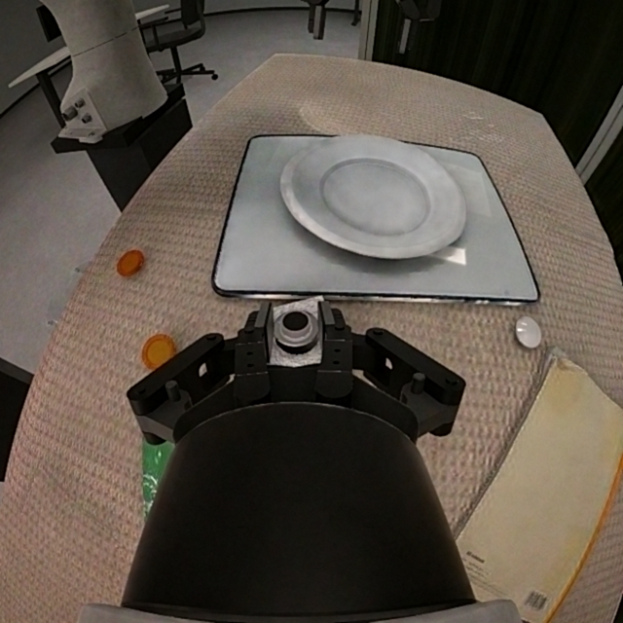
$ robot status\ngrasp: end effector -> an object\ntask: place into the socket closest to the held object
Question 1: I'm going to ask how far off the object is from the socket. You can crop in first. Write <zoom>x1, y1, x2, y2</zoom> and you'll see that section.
<zoom>250, 290, 350, 390</zoom>
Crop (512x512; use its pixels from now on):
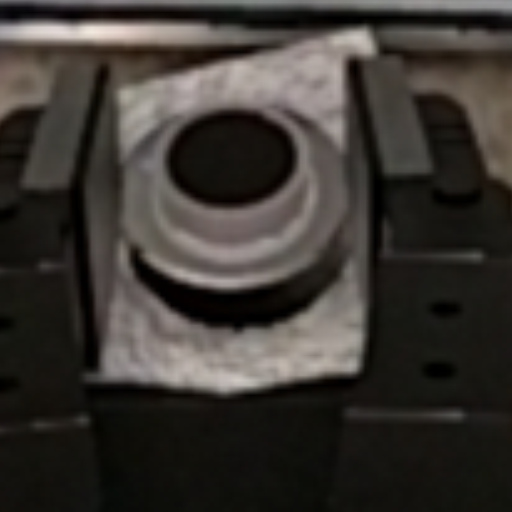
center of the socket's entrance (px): x=239, y=218
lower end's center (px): x=235, y=214
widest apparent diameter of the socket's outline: 236 px
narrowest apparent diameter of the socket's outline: 216 px
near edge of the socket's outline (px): x=249, y=330
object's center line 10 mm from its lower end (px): x=231, y=161
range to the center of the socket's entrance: 20.4 cm
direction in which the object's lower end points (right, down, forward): [0.02, 0.69, 0.72]
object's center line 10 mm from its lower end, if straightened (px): x=232, y=181
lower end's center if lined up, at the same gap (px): x=238, y=209
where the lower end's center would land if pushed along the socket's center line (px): x=236, y=223

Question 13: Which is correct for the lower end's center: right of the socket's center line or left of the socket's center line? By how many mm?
left, 0.4 mm

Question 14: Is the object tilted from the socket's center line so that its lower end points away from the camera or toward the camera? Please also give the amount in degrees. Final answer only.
toward, 17°

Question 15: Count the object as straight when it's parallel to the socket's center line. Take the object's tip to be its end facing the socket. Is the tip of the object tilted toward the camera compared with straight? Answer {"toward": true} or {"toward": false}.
{"toward": true}
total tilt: 17°
